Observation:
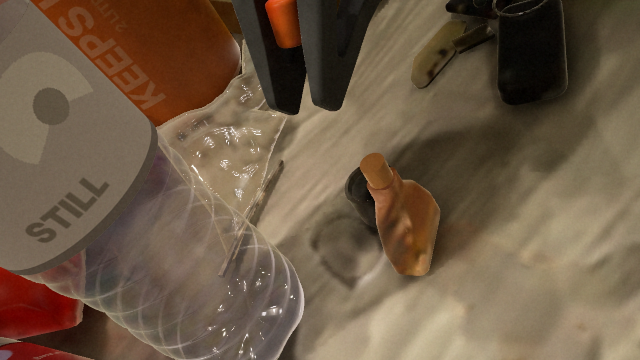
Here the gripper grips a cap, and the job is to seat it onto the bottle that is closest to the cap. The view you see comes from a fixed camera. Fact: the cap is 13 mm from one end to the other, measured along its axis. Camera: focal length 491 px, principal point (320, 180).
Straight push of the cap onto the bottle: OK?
No. Swing the cap's top 13 degrees left and 12 degrees closer to the camera, pivoting on its leading end. Move the cap 8.8 mm closer to the camera. Then push it straight on.
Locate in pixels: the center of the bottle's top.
(371, 162)
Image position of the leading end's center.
(298, 40)
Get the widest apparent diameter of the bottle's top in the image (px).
26 px
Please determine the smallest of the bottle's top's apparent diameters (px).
18 px
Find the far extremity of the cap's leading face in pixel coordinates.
(294, 36)
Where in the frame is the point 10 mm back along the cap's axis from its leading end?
(287, 7)
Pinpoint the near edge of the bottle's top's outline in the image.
(376, 170)
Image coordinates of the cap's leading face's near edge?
(302, 45)
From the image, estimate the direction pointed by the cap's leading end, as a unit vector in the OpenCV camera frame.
[0.29, 0.81, 0.51]
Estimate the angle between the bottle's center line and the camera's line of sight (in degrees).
46 degrees
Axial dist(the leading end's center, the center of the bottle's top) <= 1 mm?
No
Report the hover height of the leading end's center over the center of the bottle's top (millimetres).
50.3 mm
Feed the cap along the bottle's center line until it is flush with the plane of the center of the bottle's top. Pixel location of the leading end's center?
(363, 148)
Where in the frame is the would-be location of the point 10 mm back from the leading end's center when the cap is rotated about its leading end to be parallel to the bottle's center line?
(281, 13)
